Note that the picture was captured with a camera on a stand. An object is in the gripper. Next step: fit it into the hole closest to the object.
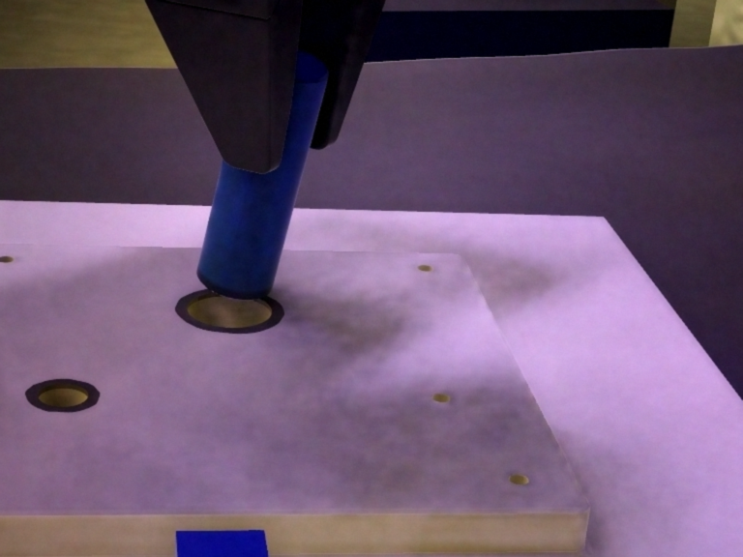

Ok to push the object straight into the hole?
Not yet. Swing the object's rear end 9° left and 7° away from the camera, pivoting on its lower end. Shift the object 1 mm left and 8 mm toward the camera. Then push it straight in.
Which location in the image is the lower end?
(234, 280)
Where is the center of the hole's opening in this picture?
(229, 309)
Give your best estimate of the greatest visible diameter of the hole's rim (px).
84 px
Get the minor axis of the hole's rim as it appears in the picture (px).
35 px
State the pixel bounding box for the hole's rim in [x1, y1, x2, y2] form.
[187, 292, 271, 327]
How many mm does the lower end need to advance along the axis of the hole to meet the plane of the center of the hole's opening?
3 mm
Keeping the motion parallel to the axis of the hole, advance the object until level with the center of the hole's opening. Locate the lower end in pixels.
(233, 293)
